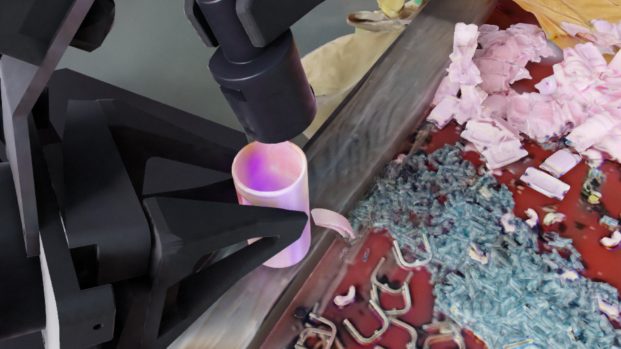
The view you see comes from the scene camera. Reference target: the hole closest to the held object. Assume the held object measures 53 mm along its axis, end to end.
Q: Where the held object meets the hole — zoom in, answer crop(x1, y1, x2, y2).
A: crop(120, 0, 450, 330)
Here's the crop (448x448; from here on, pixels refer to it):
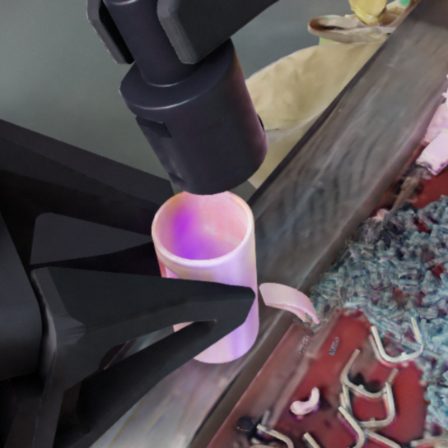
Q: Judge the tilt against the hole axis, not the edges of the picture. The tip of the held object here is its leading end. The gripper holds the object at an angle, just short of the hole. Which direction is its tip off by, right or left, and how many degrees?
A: Right, 14 degrees
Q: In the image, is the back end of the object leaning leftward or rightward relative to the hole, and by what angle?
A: Leftward, 14°
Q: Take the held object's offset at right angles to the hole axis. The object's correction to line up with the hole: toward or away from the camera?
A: Away
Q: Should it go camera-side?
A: No.
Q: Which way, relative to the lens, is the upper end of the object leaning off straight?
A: Toward the lens
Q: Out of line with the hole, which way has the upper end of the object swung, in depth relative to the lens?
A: Toward the lens
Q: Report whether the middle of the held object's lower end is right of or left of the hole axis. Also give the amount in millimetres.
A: 6.4 mm right
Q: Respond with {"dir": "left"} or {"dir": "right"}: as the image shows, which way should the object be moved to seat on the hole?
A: {"dir": "left"}
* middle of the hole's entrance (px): [202, 223]
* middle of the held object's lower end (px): [217, 154]
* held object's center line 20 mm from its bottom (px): [191, 99]
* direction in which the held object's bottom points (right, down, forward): [0.26, 0.55, 0.79]
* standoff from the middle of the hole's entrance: 32.6 mm
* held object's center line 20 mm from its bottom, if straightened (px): [211, 91]
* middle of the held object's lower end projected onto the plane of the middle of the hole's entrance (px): [226, 236]
